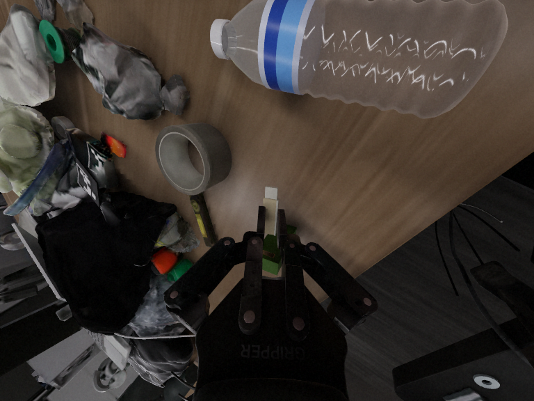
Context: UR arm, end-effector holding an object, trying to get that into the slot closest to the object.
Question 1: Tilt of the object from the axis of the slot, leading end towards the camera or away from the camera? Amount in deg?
Away, 1 degree
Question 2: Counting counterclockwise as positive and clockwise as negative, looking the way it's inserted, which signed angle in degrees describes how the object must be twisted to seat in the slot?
-10°
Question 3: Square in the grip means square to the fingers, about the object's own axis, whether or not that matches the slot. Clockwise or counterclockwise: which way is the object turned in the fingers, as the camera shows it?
clockwise
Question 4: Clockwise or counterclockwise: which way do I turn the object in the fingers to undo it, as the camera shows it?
counterclockwise
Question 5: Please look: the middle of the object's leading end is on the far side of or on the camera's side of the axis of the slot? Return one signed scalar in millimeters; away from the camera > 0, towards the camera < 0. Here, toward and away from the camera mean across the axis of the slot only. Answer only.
+1.3
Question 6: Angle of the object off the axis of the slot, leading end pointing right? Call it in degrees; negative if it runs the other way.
+1
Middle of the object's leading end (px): [269, 233]
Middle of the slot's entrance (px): [267, 253]
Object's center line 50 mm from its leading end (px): [271, 192]
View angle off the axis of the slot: 46 degrees
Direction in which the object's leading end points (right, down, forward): [-0.04, 0.87, 0.49]
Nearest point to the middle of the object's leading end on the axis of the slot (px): [268, 233]
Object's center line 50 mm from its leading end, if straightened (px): [272, 191]
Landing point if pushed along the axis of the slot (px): [267, 252]
